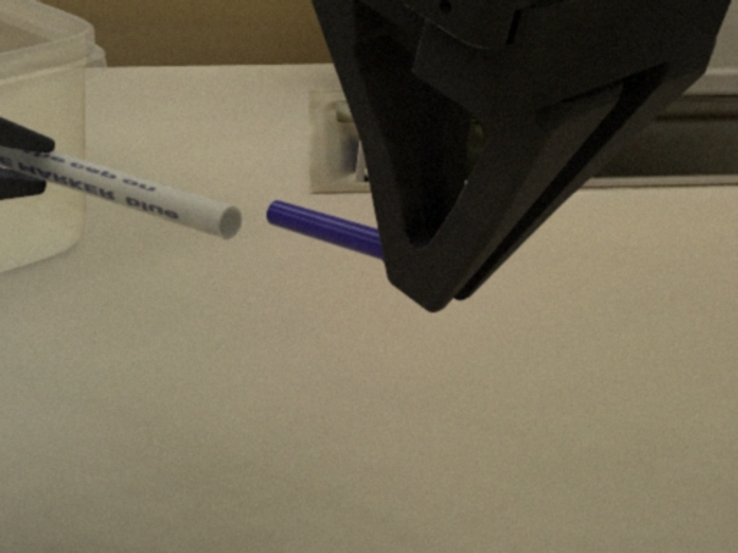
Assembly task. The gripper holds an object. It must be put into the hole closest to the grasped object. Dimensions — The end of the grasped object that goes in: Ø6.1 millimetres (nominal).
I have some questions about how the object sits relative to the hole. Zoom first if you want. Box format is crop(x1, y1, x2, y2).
crop(210, 80, 410, 280)
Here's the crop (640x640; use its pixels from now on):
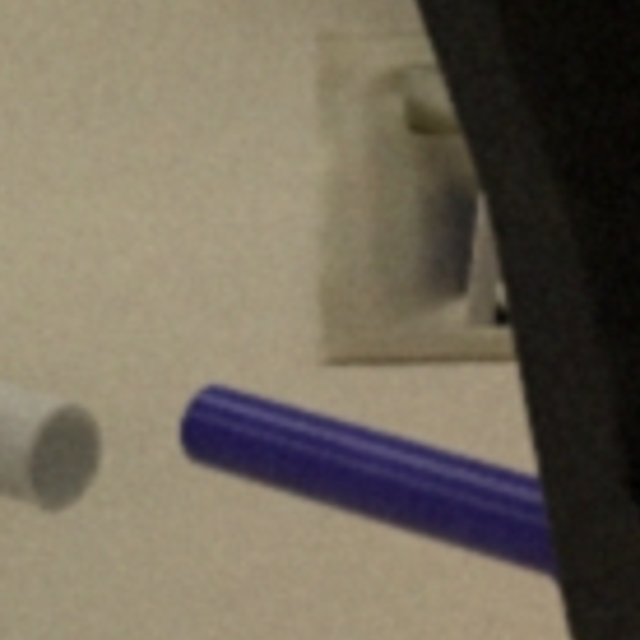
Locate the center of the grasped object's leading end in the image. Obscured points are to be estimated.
(210, 425)
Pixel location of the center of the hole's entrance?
(62, 458)
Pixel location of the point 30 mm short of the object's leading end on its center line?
(515, 518)
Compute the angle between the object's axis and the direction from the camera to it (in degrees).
47°
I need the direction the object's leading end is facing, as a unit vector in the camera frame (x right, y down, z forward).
[-0.73, -0.23, 0.64]
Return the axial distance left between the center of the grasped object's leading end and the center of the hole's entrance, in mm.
15 mm
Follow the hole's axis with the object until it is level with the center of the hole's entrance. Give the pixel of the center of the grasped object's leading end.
(60, 379)
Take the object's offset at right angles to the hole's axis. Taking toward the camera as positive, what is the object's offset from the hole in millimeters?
3 mm
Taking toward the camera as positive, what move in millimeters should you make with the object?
-3 mm
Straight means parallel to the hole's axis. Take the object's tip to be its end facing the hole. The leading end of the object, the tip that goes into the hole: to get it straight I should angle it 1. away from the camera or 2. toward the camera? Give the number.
2
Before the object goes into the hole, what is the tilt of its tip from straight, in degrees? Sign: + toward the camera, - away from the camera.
-3°
